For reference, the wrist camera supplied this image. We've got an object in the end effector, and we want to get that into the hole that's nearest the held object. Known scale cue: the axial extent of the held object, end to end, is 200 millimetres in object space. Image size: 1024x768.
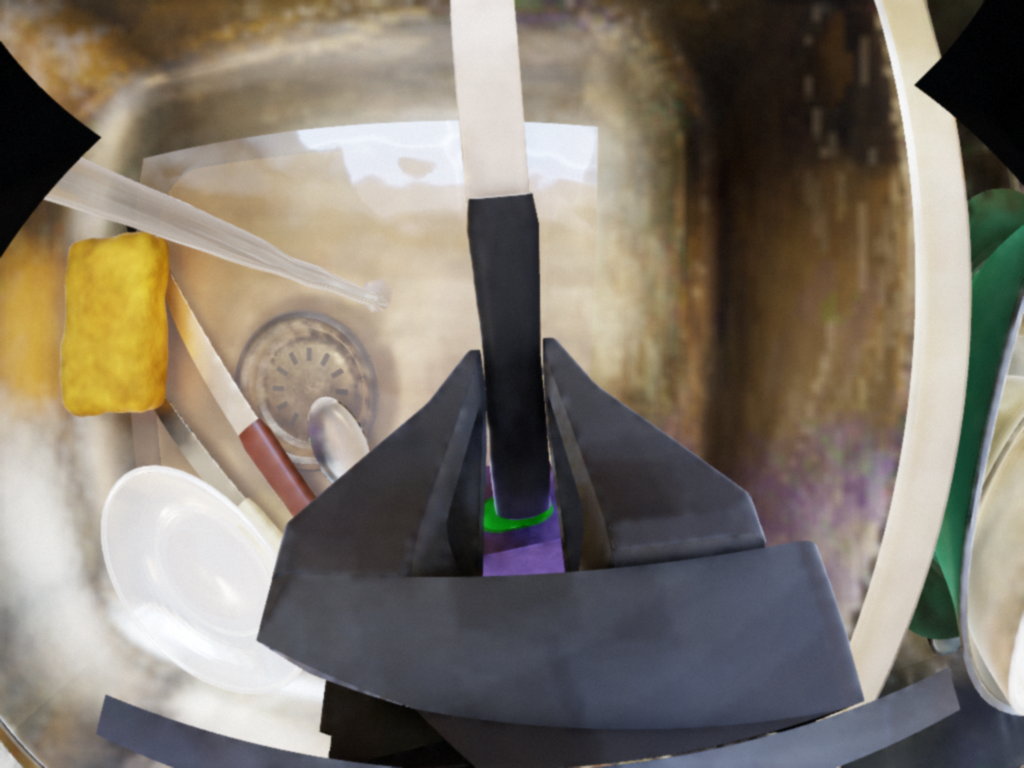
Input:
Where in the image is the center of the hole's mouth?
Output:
[513, 510]

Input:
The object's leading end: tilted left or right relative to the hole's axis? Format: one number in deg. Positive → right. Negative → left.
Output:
-5

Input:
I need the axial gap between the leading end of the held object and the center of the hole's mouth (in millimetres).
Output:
2 mm

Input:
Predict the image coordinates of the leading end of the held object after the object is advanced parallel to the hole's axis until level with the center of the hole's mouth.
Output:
[523, 516]

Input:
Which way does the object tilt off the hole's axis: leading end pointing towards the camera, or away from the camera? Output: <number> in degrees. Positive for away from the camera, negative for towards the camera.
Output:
2

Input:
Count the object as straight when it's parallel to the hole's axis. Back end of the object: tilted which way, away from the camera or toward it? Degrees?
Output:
Toward the camera, 2°

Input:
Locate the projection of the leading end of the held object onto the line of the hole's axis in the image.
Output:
[513, 506]

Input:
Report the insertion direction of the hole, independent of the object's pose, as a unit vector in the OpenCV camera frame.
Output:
[0.15, 0.86, 0.48]

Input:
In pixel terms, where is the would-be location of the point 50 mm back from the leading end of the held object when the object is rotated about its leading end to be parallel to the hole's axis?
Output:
[496, 372]

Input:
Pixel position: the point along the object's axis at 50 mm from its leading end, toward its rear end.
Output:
[513, 373]

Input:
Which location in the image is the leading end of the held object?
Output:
[523, 512]

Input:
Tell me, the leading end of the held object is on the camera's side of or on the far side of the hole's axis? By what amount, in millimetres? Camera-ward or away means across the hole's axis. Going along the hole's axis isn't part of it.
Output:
camera's side, 4 mm
